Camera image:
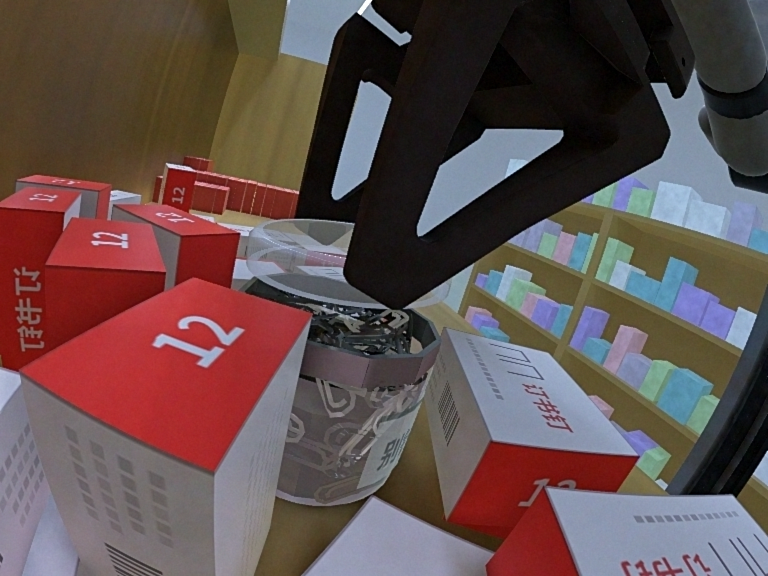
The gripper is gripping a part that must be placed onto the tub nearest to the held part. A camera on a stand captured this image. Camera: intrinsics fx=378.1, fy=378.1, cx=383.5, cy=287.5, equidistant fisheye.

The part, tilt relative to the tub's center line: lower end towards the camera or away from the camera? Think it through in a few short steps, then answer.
If it were straight, the part would be seen about 77° from end-on
It's seen about 75° from end-on
Its top leans 77 - 75 = 2° towards the camera, so its lower end points away from the camera
Final answer: away
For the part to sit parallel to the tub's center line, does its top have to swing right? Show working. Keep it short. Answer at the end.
Lower end at (349, 269)
10 mm back along its center line: (354, 234)
If it were straight, that would be at (358, 234)
The difference has a component of 4.0 px left
At about 3.74 px/mm, that's 4.0 / 3.74 = 1.1 mm
Its top leans asin(1.1 / 10) = 6° that way, so its lower end points right
Final answer: yes
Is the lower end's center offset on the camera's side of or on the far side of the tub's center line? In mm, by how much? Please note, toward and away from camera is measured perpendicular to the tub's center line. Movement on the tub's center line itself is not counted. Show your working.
Lower end at (349, 269), tub at (342, 307)
Gap along the axis ≈ 5.7 mm
Pushed straight on, it lands at (343, 289)
Its miss has a component of 17.6 px away from the camera
Scale that way ≈ 1.16 px/mm
Offset = 17.6 / 1.16 = 15.2 mm
Final answer: 15.2 mm to the far side
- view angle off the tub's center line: 71°
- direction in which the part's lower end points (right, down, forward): [-0.17, 0.94, 0.29]
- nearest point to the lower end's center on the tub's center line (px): (348, 284)
